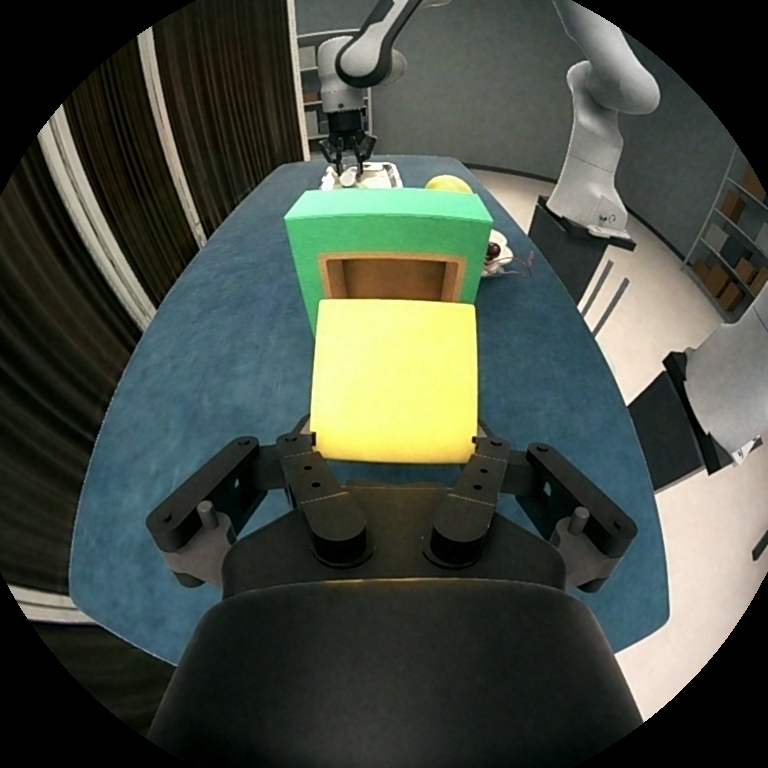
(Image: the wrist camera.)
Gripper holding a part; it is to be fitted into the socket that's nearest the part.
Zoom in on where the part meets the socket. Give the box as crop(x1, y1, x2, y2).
crop(250, 170, 600, 520)
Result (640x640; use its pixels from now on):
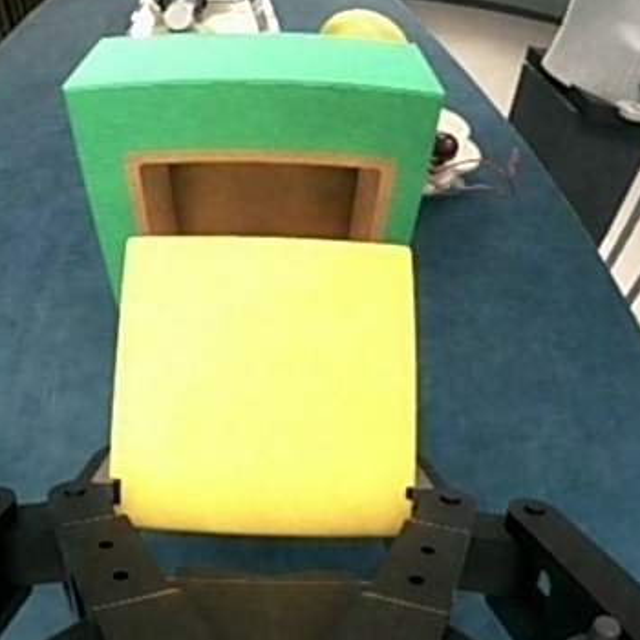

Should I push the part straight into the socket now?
No. Tilt the part's rear end 25° to the near side, pivoting on its leading end. Move the part 3 mm left and 4 mm to the far side. Then slide it straight in.

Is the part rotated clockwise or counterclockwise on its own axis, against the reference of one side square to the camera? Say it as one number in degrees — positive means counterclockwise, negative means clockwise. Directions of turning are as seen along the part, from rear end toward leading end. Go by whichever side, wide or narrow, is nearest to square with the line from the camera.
-1

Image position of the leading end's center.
x=265, y=286

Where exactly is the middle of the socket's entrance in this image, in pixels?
x=258, y=255

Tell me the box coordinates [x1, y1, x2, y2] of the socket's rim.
[137, 162, 383, 330]

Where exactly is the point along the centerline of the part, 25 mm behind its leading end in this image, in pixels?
x=263, y=367

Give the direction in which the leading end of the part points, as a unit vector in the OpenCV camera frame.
[0.03, -0.99, 0.16]

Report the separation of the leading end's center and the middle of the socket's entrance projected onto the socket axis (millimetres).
19

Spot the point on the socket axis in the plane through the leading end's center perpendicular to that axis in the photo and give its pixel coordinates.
x=256, y=295

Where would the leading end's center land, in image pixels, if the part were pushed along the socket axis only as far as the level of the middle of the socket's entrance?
x=267, y=246

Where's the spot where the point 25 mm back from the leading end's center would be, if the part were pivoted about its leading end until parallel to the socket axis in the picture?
x=262, y=351
